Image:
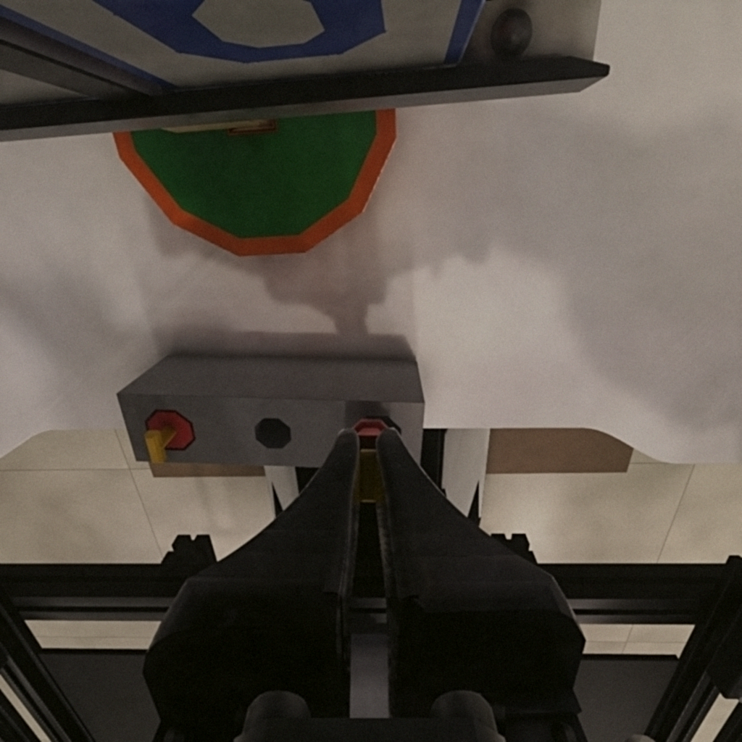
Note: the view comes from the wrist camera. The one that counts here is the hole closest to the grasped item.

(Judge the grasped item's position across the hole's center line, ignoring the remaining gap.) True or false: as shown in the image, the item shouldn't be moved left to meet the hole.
True

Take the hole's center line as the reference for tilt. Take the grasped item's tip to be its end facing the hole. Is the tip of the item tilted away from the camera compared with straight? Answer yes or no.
yes

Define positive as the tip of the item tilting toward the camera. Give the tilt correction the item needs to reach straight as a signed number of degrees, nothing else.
24

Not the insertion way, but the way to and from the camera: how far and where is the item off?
2.1 mm too close to the camera

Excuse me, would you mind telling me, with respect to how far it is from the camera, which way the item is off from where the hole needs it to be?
Too near the camera

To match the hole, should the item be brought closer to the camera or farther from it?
Farther
